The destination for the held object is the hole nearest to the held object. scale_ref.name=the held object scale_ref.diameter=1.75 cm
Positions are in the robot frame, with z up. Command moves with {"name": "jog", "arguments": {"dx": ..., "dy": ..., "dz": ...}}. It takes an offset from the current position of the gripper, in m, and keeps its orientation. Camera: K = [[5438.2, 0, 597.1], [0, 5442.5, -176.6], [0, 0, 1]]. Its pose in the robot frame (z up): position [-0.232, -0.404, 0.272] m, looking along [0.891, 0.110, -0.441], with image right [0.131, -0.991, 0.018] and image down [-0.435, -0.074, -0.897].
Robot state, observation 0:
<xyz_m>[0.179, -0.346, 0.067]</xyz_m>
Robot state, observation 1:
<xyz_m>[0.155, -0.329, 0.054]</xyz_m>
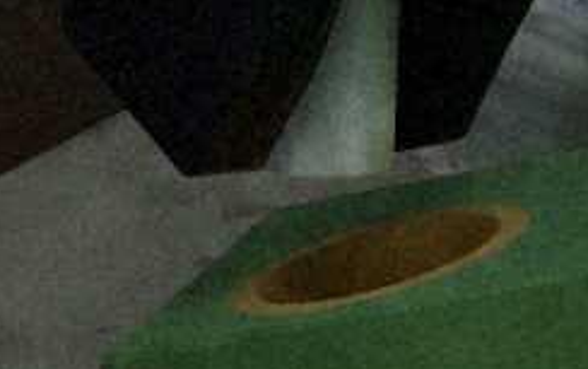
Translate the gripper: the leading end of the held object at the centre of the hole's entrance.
{"name": "jog", "arguments": {"dx": -0.004, "dy": -0.008, "dz": -0.007}}

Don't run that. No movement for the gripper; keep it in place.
{"name": "jog", "arguments": {"dx": 0.000, "dy": 0.000, "dz": 0.000}}
